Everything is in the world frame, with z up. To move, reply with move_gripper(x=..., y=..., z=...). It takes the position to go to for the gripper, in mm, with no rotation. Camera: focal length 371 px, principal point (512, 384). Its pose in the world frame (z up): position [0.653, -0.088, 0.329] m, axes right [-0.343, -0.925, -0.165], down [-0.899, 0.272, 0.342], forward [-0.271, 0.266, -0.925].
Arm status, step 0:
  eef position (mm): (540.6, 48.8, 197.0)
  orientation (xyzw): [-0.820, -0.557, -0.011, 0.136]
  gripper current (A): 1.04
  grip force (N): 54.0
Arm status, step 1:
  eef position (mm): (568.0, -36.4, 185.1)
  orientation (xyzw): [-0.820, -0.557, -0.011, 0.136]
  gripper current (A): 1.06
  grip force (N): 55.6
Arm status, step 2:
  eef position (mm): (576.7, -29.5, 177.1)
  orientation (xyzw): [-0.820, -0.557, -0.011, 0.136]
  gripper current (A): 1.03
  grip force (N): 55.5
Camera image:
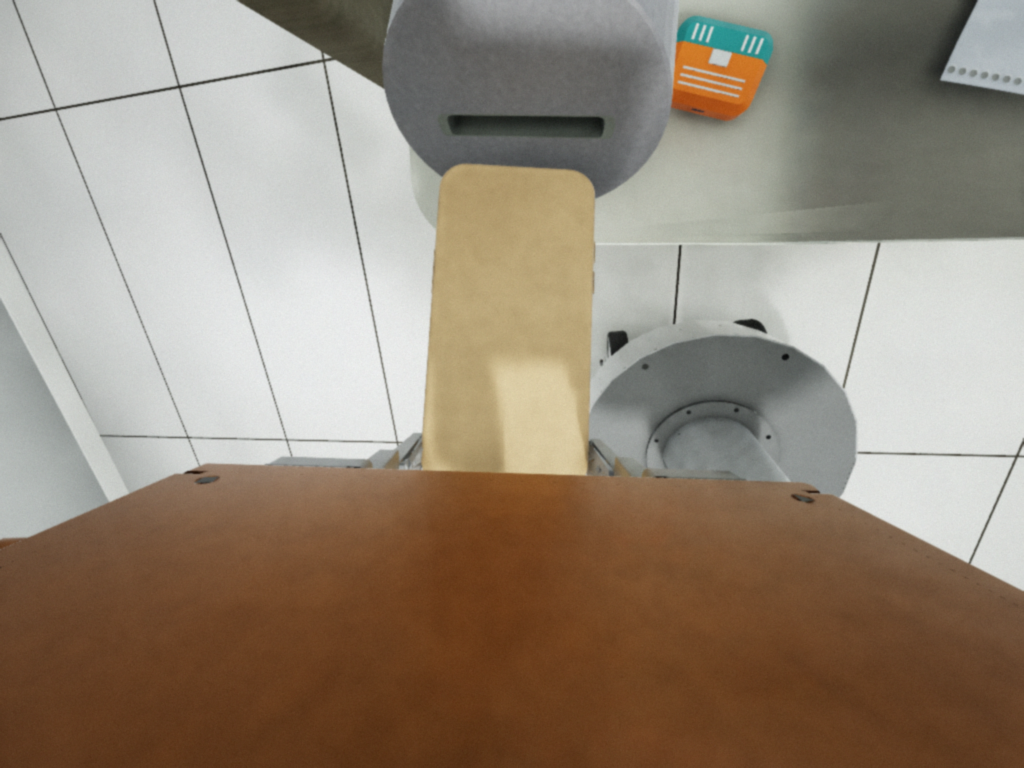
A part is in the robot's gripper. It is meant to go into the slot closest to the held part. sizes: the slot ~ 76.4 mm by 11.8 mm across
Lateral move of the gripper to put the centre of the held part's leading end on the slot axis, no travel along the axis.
move_gripper(x=578.3, y=-31.0, z=180.8)

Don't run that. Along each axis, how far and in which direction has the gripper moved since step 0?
(36.1, -78.3, -19.9)
